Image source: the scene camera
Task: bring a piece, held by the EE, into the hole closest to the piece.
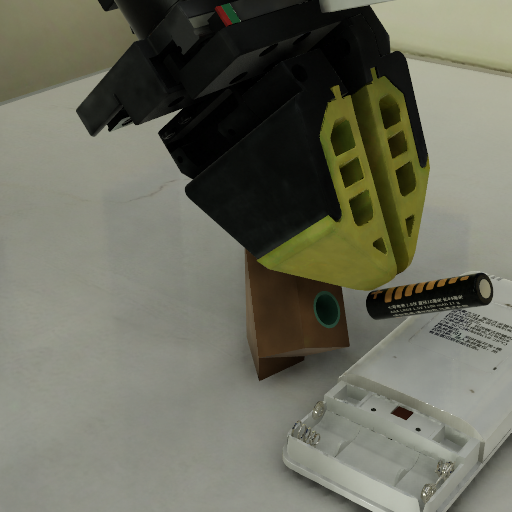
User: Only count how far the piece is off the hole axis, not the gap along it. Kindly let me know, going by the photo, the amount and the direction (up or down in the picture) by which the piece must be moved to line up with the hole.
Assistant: Up, 3 mm

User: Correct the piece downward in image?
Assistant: No

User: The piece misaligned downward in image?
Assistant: Yes

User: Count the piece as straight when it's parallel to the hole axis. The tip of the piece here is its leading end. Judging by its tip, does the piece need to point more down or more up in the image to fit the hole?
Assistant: down

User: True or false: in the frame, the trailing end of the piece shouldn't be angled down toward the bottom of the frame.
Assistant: True

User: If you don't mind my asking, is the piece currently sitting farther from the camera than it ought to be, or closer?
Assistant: farther

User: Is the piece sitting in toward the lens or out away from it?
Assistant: out
